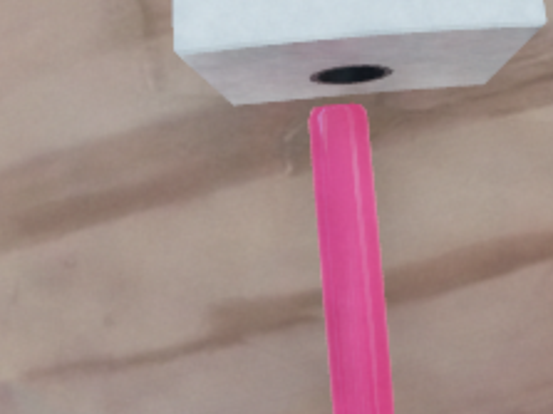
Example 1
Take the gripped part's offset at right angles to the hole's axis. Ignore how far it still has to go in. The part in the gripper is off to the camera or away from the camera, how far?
To the camera, 6.2 mm.
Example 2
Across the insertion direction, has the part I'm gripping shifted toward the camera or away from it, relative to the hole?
It has shifted toward the camera.
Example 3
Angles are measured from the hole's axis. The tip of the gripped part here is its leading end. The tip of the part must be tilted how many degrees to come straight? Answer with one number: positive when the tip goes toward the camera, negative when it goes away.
-4°
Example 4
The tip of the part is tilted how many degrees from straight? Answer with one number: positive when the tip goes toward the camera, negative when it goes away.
+4°
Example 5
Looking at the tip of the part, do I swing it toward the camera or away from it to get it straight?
Away
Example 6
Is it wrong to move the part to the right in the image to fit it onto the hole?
No
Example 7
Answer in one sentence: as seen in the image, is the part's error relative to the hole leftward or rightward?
Its error is leftward.
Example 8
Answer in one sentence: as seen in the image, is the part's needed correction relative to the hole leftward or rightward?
Its needed correction is rightward.
